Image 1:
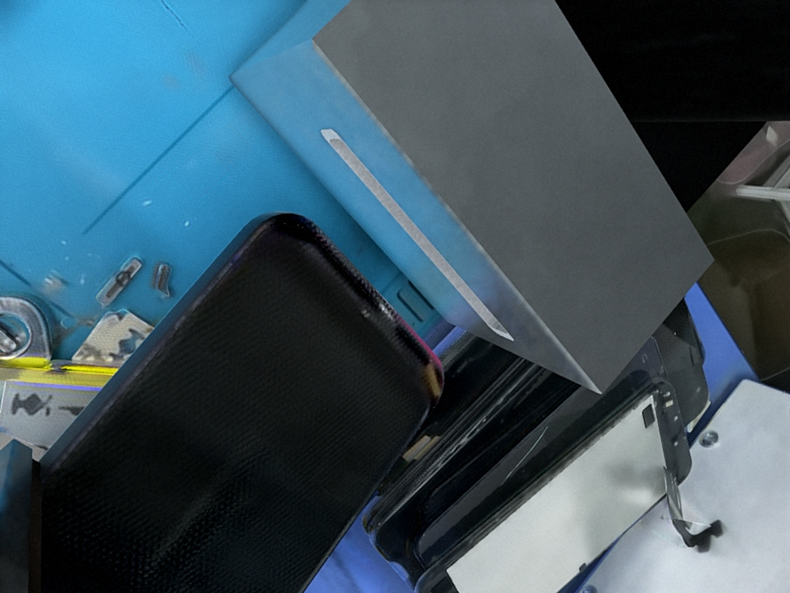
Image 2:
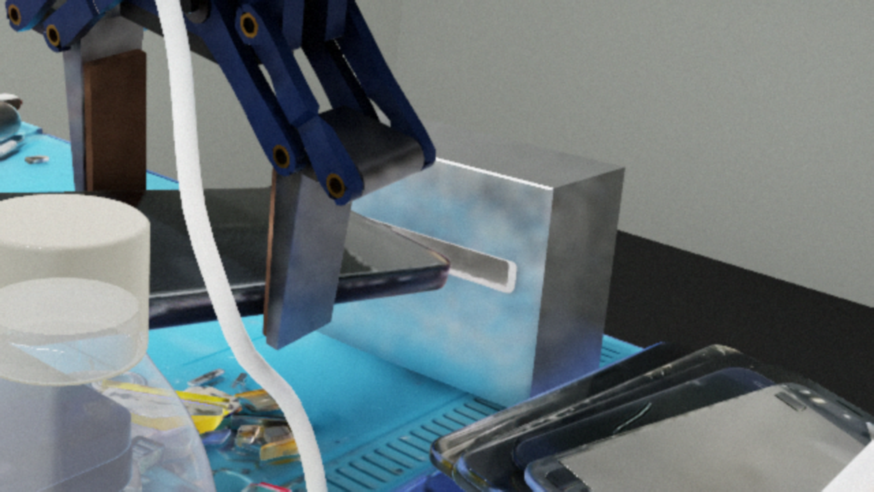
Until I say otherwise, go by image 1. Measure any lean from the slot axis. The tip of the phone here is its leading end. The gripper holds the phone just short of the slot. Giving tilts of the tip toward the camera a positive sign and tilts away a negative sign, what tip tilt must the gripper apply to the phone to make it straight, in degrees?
+8°
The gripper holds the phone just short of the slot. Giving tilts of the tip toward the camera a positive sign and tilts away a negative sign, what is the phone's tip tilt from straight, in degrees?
-8°
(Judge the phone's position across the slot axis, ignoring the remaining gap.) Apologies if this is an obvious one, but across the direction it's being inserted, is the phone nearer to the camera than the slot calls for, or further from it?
nearer
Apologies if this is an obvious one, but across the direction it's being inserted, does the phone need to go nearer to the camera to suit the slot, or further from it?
further
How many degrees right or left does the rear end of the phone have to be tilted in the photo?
5° left.
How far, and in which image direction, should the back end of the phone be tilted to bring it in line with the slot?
5° to the left
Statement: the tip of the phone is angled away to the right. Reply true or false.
false
